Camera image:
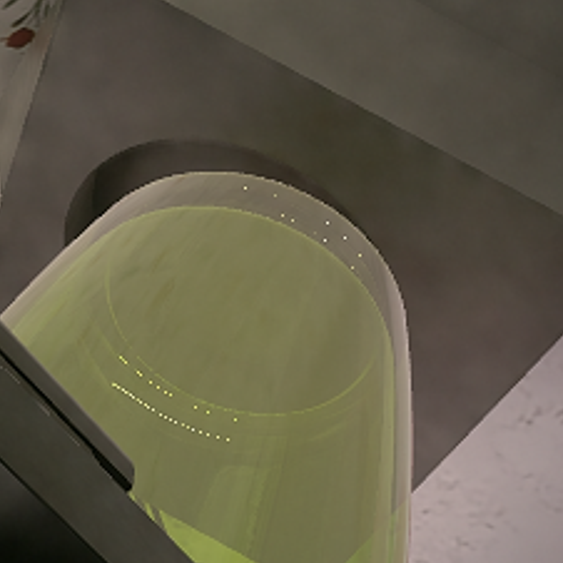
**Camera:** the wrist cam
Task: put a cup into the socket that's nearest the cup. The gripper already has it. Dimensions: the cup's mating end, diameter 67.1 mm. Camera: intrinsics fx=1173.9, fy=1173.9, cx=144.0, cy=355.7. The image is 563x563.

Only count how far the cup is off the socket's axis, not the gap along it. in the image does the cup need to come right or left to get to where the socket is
left
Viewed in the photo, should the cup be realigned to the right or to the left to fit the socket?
Left
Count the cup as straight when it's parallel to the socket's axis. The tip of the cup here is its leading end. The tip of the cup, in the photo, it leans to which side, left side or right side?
left
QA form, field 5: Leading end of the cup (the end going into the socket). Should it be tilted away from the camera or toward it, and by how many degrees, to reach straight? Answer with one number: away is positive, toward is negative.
-3°
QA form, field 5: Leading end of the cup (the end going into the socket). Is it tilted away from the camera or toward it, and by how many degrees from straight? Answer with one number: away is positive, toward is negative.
3°
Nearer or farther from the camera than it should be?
nearer
